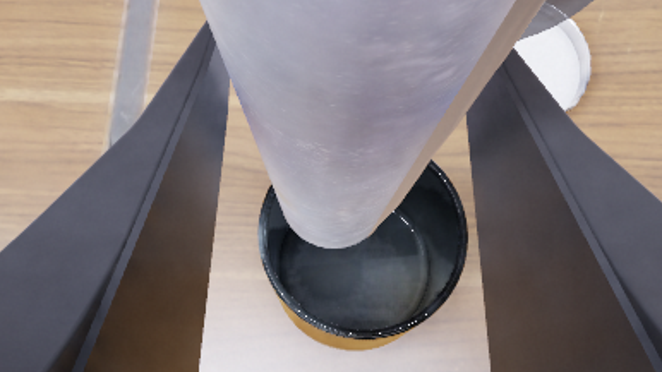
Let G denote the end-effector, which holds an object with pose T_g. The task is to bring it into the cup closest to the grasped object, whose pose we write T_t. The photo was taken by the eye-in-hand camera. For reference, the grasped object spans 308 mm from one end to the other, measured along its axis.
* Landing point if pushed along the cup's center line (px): (333, 200)
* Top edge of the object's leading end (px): (333, 143)
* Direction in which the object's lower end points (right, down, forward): [0.03, 0.21, 0.98]
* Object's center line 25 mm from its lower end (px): (335, 185)
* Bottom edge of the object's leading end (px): (334, 249)
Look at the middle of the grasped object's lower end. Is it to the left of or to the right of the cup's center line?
Left
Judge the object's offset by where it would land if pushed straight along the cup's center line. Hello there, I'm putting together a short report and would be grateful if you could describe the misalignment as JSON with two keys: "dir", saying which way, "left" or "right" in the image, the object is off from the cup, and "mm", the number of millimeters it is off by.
{"dir": "left", "mm": 12}
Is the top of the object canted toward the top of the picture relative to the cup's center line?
No
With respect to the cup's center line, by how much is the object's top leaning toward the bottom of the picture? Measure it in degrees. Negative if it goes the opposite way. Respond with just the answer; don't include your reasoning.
5.8
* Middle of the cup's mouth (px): (362, 230)
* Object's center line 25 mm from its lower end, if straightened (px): (334, 179)
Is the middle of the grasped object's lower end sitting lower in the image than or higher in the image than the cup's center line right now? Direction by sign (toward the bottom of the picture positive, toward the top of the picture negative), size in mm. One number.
-13
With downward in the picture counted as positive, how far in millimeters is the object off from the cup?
-13 mm
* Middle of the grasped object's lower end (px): (333, 195)
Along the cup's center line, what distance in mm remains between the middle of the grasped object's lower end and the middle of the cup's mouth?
Hard to tell when looking along the axis: probably 0 to 18 mm. A look from the side would settle it.
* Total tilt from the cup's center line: 5.8°
